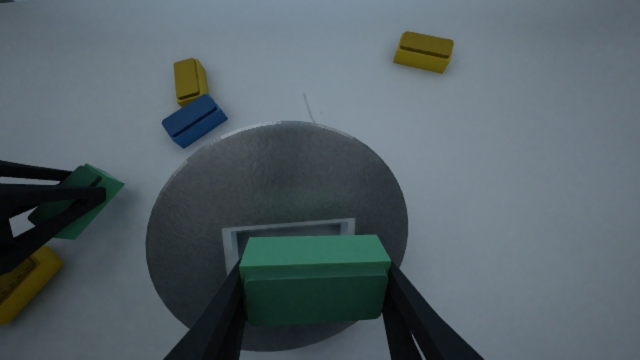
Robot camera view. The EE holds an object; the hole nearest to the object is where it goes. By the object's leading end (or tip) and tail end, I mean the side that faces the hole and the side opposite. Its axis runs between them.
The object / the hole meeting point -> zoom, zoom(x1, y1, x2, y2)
zoom(190, 120, 430, 360)
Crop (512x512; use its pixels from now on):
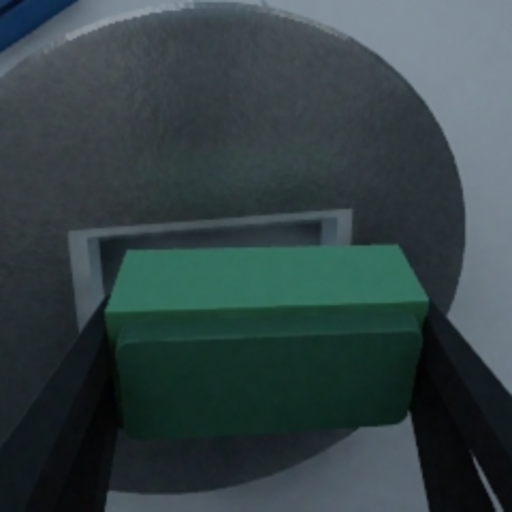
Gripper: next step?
Swing the object's tail end 7 degrees right and 5 degrees to the near side, pivoting on its leading end. Move the object 10.3 mm left and 4.4 mm to the far side. Then guide it straight in.
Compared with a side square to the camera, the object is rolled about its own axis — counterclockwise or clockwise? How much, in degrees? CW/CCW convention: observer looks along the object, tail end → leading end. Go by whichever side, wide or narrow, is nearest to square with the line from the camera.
Clockwise, 6 degrees
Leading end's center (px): (264, 301)
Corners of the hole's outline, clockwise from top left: (86, 237), (337, 217), (331, 323), (98, 353)
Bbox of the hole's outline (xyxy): [86, 217, 337, 353]
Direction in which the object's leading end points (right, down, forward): [-0.09, -0.36, 0.93]
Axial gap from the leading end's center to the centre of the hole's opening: 18.0 mm
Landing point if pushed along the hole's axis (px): (253, 261)
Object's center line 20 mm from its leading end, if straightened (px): (281, 361)
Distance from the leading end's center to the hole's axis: 11.2 mm
